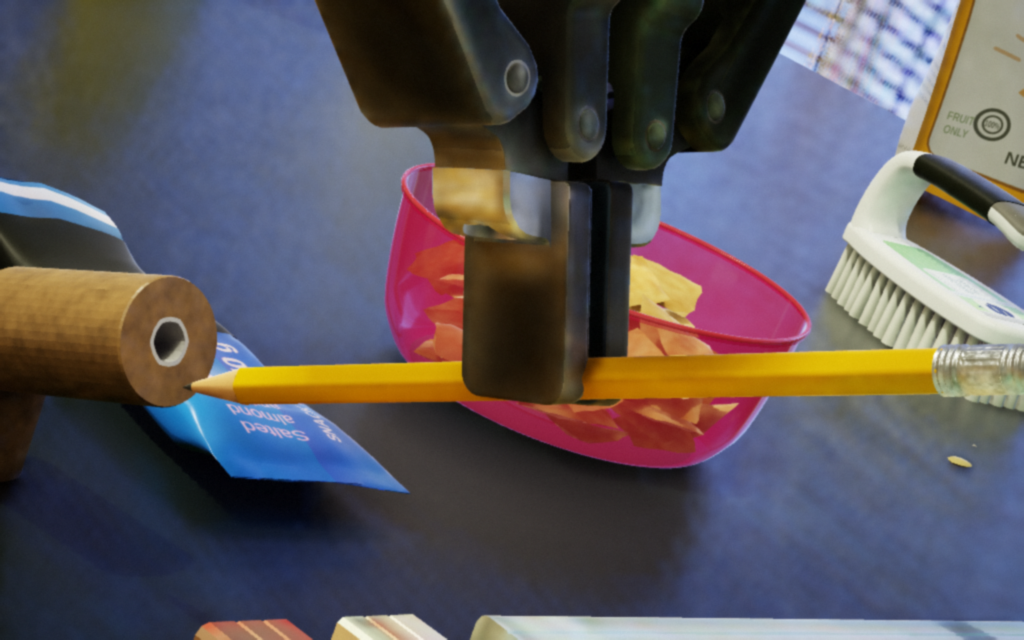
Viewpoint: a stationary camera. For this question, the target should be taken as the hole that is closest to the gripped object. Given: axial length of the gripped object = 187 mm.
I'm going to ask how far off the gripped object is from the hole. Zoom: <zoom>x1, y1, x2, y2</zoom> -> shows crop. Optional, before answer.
<zoom>100, 270, 360, 530</zoom>
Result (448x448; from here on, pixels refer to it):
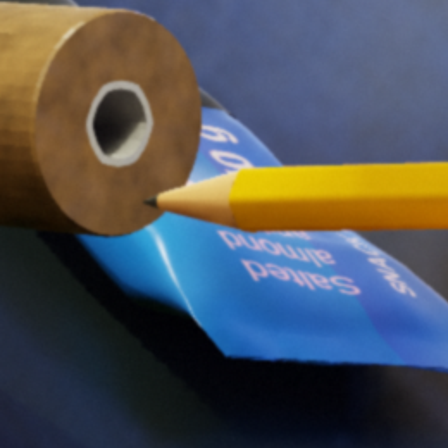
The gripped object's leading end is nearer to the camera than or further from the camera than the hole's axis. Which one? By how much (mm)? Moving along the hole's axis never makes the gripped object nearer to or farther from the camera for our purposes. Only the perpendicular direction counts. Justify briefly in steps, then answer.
Leading end at (144, 202), hole at (119, 123)
Gap along the axis ≈ 8.9 mm
Pushed straight in, it lands at (89, 196)
Its miss has a component of 23.6 px nearer to the camera
Scale that way ≈ 6.73 px/mm
Offset = 23.6 / 6.73 = 3.5 mm
Answer: 3.5 mm nearer
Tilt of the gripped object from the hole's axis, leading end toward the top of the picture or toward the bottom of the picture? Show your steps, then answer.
Leading end at (144, 202)
30 mm back along its center line: (340, 197)
If it were straight, that would be at (339, 221)
The difference has a component of 23.2 px toward the top of the picture
At about 9.53 px/mm, that's 23.2 / 9.53 = 2.4 mm
Its rear end leans asin(2.4 / 30) = 5° that way, so its leading end points toward the bottom of the picture
Answer: Down
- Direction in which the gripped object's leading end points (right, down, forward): [-0.76, 0.03, 0.64]
